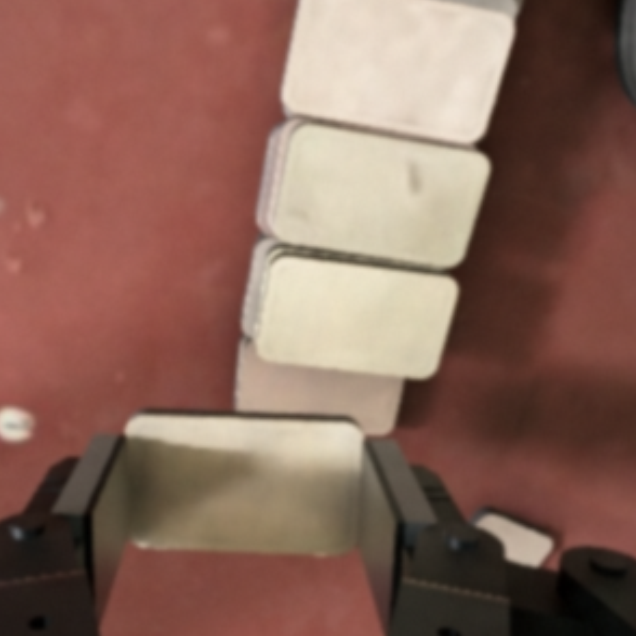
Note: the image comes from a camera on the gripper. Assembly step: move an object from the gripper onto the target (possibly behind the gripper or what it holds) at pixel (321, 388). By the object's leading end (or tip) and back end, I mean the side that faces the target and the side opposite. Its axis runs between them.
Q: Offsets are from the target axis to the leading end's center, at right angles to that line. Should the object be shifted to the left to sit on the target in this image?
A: No
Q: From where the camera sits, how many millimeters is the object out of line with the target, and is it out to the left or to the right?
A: 23 mm, to the left
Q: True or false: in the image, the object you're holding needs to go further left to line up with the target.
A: False
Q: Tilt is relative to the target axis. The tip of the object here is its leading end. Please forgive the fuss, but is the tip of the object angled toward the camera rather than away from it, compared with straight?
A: No
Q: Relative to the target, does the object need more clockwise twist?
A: Yes.
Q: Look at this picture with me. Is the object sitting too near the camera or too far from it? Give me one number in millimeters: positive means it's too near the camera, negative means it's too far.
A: +19 mm
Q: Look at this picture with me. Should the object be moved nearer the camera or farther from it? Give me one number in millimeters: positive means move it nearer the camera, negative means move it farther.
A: -19 mm
